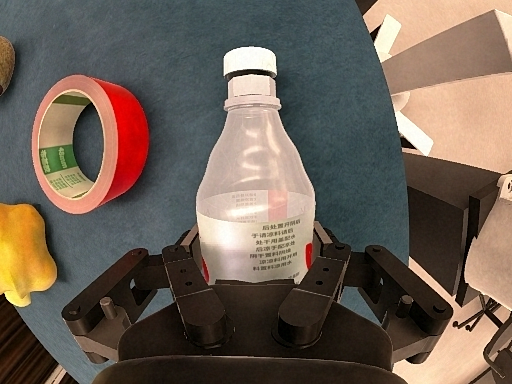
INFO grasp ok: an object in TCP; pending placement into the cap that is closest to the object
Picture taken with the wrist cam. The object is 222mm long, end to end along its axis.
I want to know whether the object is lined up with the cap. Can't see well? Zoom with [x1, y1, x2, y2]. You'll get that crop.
[160, 20, 350, 210]
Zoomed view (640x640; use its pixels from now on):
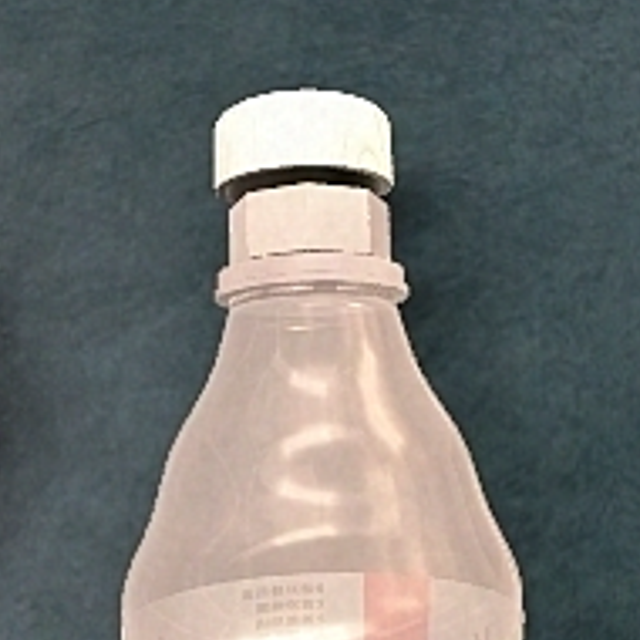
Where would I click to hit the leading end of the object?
[308, 206]
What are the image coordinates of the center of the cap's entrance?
[303, 189]
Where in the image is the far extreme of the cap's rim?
[304, 206]
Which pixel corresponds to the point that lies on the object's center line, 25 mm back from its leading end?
[312, 350]
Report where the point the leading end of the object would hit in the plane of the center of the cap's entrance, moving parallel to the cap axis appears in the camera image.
[307, 175]
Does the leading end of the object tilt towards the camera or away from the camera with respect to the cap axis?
Away
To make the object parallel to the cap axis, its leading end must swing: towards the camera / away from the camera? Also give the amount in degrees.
Towards, 2 deg
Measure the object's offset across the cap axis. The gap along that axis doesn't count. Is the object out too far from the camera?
No
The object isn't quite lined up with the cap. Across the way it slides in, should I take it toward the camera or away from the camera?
away
